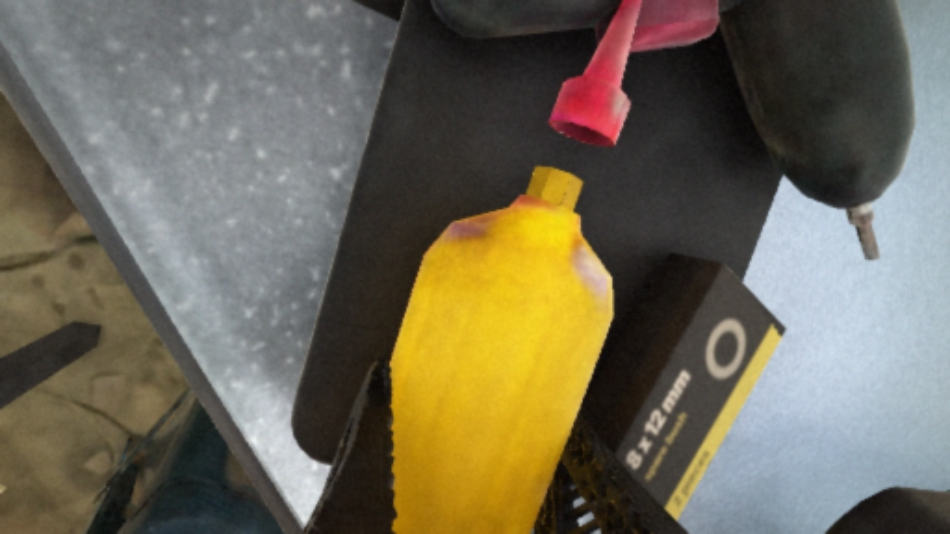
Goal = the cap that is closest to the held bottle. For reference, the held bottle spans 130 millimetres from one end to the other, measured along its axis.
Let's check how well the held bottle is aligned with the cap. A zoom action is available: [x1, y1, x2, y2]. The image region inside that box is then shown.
[390, 60, 710, 380]
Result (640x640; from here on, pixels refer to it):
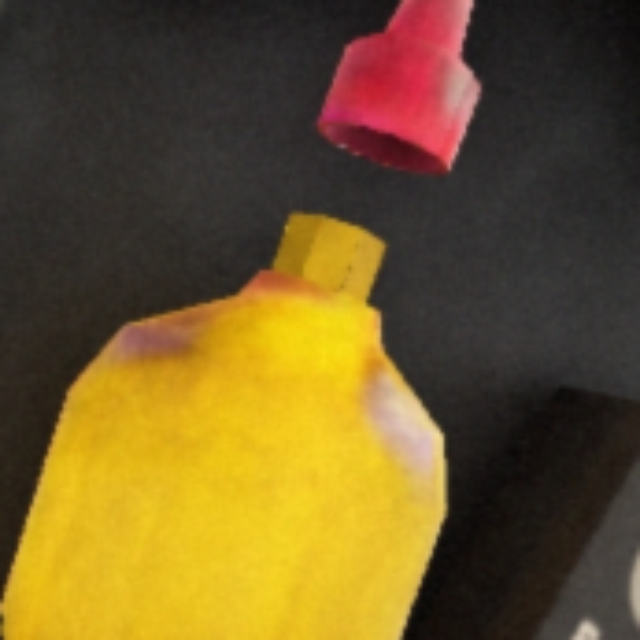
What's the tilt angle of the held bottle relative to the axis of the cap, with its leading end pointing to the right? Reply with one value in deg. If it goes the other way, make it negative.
-3
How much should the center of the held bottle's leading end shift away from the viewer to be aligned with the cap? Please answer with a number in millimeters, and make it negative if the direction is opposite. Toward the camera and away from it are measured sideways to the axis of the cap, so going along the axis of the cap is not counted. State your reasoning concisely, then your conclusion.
Leading end at [335, 233], cap at [382, 147]
Gap along the axis ≈ 13.1 mm
Pushed straight in, it lands at [371, 146]
Its miss has a component of 3.1 px away from the viewer
Scale that way ≈ 1.67 px/mm
Offset = 3.1 / 1.67 = 1.9 mm
Final answer: -1.9
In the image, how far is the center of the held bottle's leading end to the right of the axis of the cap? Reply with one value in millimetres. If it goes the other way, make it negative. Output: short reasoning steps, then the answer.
Leading end at [335, 233], cap at [382, 147]
Gap along the axis ≈ 13.1 mm
Pushed straight in, it lands at [371, 146]
Its miss has a component of 10.8 px to the left
Scale that way ≈ 7.01 px/mm
Offset = 10.8 / 7.01 = 1.5 mm
Final answer: -1.5
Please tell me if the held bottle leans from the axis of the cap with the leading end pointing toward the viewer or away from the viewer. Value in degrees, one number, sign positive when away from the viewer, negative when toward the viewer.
+7
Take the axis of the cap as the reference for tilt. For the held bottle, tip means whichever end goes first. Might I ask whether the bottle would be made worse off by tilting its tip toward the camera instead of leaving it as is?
No
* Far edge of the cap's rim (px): [377, 159]
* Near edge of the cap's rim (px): [389, 133]
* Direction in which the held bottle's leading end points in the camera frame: [0.33, -0.94, -0.03]
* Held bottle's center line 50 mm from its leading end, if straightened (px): [211, 537]
